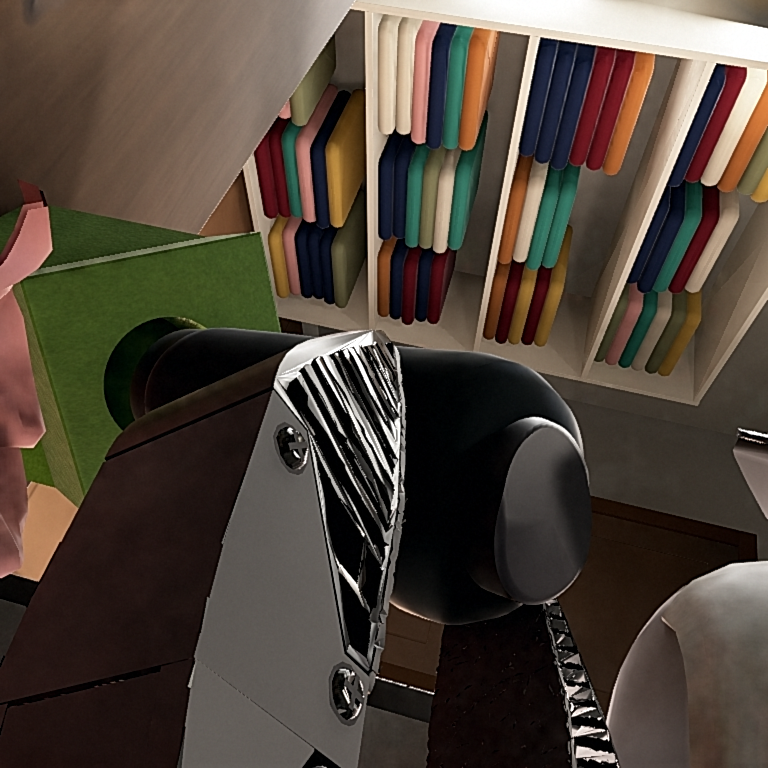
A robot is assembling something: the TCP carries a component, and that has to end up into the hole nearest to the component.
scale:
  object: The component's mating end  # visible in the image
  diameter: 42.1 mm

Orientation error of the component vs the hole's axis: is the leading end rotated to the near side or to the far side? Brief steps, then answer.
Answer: Leading end at (189, 389)
50 mm back along its center line: (278, 421)
If it were straight, that would be at (270, 414)
The difference has a component of 10.1 px to the far side
At about 3.49 px/mm, that's 10.1 / 3.49 = 2.9 mm
Its back end leans asin(2.9 / 50) = 3° that way, so its leading end points to the near side
Final answer: near side
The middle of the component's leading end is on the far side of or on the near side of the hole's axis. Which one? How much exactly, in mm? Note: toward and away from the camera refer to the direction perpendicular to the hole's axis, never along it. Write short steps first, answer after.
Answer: Leading end at (189, 389), hole at (171, 382)
Gap along the axis ≈ 22.4 mm
Pushed straight in, it lands at (161, 381)
Its miss has a component of 9.3 px to the near side
Scale that way ≈ 2.95 px/mm
Offset = 9.3 / 2.95 = 3.2 mm
Final answer: 3.2 mm to the near side
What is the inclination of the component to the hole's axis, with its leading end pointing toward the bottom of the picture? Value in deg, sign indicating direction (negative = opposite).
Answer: -1
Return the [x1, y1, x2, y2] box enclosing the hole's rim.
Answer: [103, 316, 231, 447]
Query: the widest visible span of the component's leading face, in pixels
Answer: 124
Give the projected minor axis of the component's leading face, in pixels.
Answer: 112
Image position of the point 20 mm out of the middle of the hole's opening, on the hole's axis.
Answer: (195, 390)
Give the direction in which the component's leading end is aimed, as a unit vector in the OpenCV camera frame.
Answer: [-0.65, -0.15, 0.75]
